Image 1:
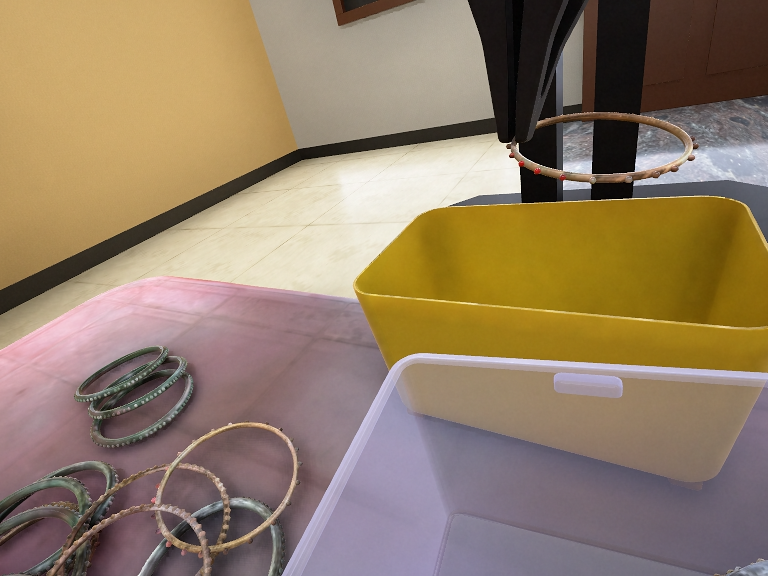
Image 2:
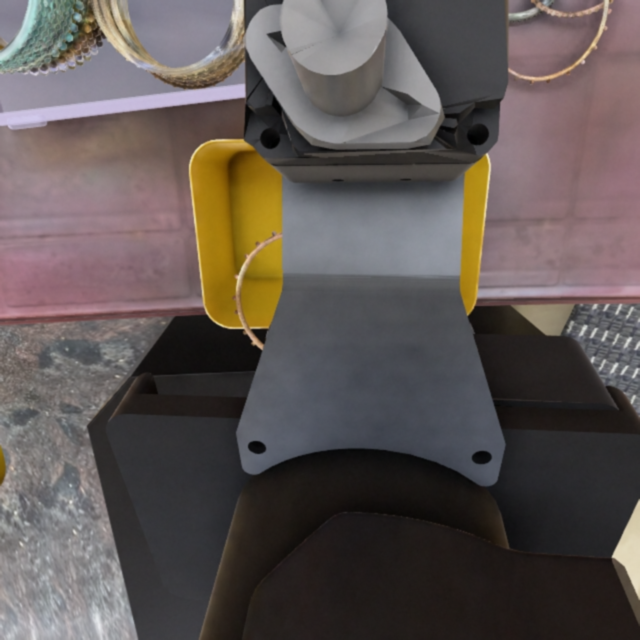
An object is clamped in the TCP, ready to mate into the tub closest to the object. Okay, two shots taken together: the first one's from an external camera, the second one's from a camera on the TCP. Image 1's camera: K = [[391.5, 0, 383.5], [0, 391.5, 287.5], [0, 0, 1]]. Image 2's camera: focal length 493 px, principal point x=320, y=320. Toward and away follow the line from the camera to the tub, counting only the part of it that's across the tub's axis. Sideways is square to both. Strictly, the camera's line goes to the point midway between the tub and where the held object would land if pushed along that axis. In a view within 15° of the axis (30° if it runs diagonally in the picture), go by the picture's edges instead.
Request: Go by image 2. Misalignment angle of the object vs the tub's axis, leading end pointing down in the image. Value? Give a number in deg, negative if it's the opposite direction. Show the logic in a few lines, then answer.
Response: Leading end at x=304, y=299
10 mm back along its center line: x=299, y=304
If it were straight, that would be at x=303, y=307
The difference has a component of 2.9 px up in the image
At about 2.5 px/mm, that's 2.9 / 2.5 = 1.2 mm
Its tail end leans asin(1.2 / 10) = 7° that way, so its leading end points down in the image
Final answer: 7

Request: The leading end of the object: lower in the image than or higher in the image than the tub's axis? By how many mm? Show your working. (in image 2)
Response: Leading end at x=304, y=299, tub at x=340, y=239
Gap along the axis ≈ 29.2 mm
Pushed straight in, it lands at x=304, y=279
Its miss has a component of 39.8 px down in the image
Scale that way ≈ 2.19 px/mm
Offset = 39.8 / 2.19 = 18.2 mm
Final answer: 18.2 mm lower

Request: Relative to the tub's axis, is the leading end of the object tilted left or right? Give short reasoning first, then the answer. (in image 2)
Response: Leading end at x=304, y=299
10 mm back along its center line: x=299, y=304
If it were straight, that would be at x=303, y=307
The difference has a component of 4.2 px left
At about 2.64 px/mm, that's 4.2 / 2.64 = 1.6 mm
Its tail end leans asin(1.6 / 10) = 9° that way, so its leading end points right
Final answer: right

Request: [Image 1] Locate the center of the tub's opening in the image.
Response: x=537, y=245

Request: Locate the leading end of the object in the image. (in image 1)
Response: x=594, y=146

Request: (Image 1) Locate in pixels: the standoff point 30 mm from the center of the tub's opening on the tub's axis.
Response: x=534, y=165

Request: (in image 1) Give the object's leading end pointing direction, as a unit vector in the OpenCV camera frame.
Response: [0.14, 0.75, 0.64]

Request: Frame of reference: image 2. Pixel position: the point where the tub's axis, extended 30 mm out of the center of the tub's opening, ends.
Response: x=345, y=254

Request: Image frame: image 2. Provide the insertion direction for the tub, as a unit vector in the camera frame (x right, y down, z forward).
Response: [-0.02, -0.35, 0.94]

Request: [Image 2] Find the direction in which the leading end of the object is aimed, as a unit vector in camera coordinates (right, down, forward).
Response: [0.13, -0.24, 0.96]

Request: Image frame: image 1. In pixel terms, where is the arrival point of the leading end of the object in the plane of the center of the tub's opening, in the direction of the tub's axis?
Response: x=591, y=224
